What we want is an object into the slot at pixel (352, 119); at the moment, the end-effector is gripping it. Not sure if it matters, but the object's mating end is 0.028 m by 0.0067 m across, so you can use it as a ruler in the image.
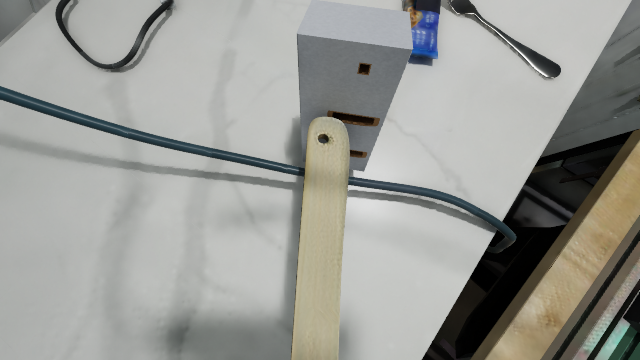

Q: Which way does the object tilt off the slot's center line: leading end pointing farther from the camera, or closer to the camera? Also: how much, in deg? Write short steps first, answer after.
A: Leading end at (328, 119)
50 mm back along its center line: (325, 187)
If it were straight, that would be at (315, 179)
The difference has a component of 7.2 px farther from the camera
At about 0.86 px/mm, that's 7.2 / 0.86 = 8.4 mm
Its tail end leans asin(8.4 / 50) = 10° that way, so its leading end points closer to the camera
=> Closer, 10 deg
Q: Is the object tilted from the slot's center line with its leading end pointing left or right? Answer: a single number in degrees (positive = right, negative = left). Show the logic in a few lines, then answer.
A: Leading end at (328, 119)
50 mm back along its center line: (325, 187)
If it were straight, that would be at (315, 179)
The difference has a component of 10.9 px right
At about 1.7 px/mm, that's 10.9 / 1.7 = 6.4 mm
Its tail end leans asin(6.4 / 50) = 7° that way, so its leading end points left
=> -7
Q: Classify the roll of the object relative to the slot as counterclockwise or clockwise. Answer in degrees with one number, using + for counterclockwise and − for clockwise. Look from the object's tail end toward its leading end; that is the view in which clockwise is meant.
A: -6
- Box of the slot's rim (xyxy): [332, 112, 374, 125]
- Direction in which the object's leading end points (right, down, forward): [0.05, -0.93, 0.37]
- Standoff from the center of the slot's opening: 2.1 mm
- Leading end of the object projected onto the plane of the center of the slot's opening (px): (329, 116)
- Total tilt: 12 deg
